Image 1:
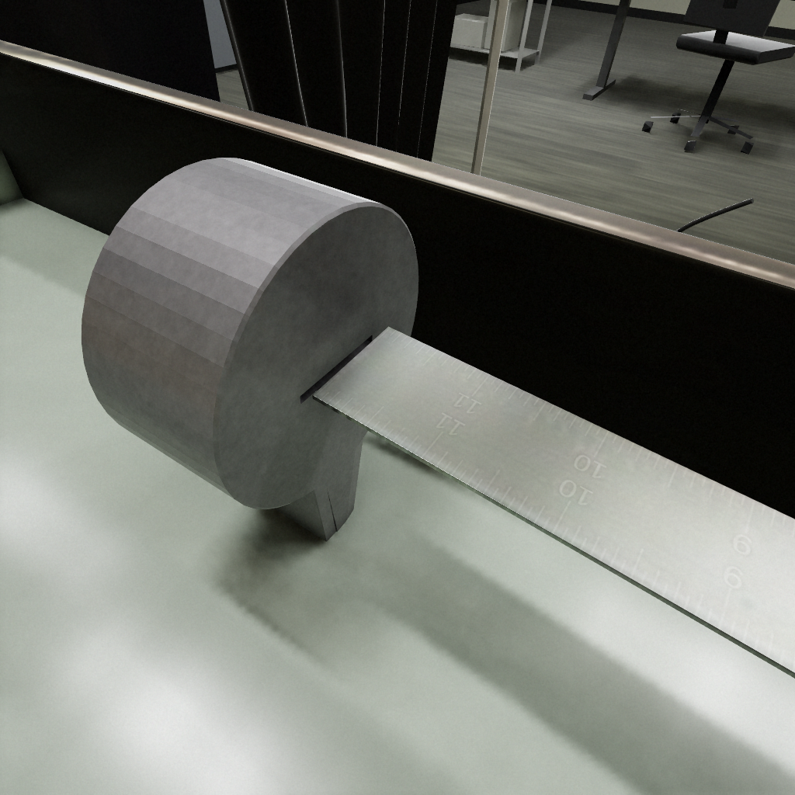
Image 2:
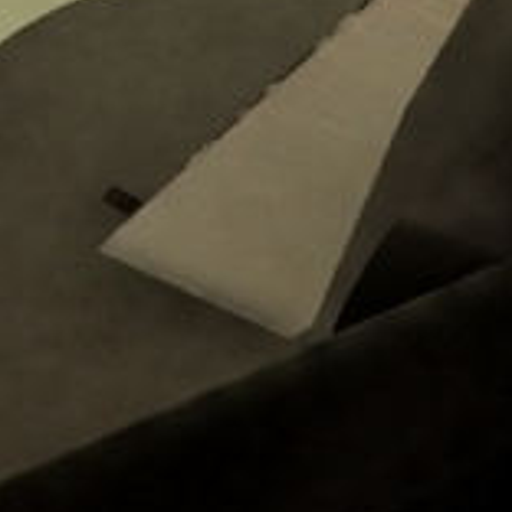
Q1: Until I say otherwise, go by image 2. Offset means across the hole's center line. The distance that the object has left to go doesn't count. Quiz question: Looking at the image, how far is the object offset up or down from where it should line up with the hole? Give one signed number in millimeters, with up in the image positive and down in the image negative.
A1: -6.6 mm

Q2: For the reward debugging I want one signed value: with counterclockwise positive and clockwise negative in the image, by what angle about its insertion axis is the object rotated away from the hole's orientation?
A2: 6°

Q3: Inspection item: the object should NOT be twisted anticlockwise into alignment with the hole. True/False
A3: True

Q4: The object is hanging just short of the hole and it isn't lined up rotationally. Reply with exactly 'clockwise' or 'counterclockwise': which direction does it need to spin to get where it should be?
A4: clockwise

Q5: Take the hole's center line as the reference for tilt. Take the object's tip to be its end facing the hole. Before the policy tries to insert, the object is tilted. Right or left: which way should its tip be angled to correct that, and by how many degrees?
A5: Right, 3 degrees
